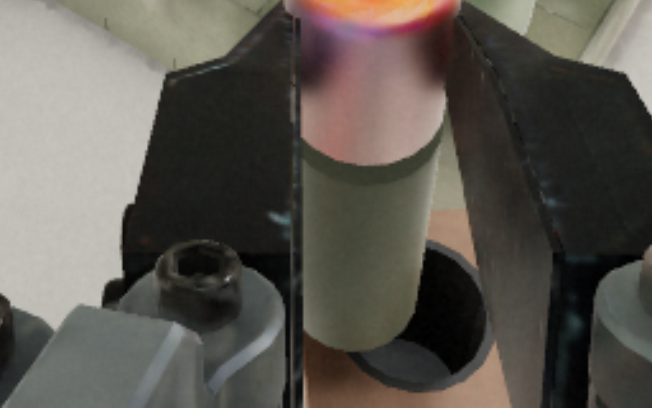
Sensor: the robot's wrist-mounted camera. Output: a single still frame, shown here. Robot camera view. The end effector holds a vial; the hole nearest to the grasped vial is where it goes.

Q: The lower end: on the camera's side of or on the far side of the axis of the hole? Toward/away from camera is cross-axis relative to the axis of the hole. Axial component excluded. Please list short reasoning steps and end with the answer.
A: Lower end at (351, 293), hole at (413, 310)
Gap along the axis ≈ 9.2 mm
Pushed straight in, it lands at (348, 322)
Its miss has a component of 25.4 px towards the camera
Scale that way ≈ 5.86 px/mm
Offset = 25.4 / 5.86 = 4.3 mm
So: camera's side
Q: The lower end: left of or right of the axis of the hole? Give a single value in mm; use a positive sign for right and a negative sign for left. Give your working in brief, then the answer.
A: Lower end at (351, 293), hole at (413, 310)
Gap along the axis ≈ 9.2 mm
Pushed straight in, it lands at (348, 322)
Its miss has a component of 63.0 px left
Scale that way ≈ 6.32 px/mm
Offset = 63.0 / 6.32 = 10.0 mm
So: -10.0
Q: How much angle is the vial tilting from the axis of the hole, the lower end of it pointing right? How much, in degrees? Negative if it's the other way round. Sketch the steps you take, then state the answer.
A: Lower end at (351, 293)
50 mm back along its center line: (365, 100)
If it were straight, that would be at (374, 89)
The difference has a component of 7.4 px left
At about 8.16 px/mm, that's 7.4 / 8.16 = 0.9 mm
Its top leans asin(0.9 / 50) = 1° that way, so its lower end points right
So: 1
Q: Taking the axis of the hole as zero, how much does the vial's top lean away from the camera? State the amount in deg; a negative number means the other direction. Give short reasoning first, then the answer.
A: Lower end at (351, 293)
50 mm back along its center line: (365, 100)
If it were straight, that would be at (374, 89)
The difference has a component of 11.7 px towards the camera
At about 6.47 px/mm, that's 11.7 / 6.47 = 1.8 mm
Its top leans asin(1.8 / 50) = 2° that way, so its lower end points away from the camera
So: -2
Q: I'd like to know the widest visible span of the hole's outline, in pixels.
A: 148 px
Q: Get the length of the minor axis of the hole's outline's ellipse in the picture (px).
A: 132 px
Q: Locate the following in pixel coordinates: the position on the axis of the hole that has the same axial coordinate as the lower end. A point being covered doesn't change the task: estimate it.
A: (419, 280)
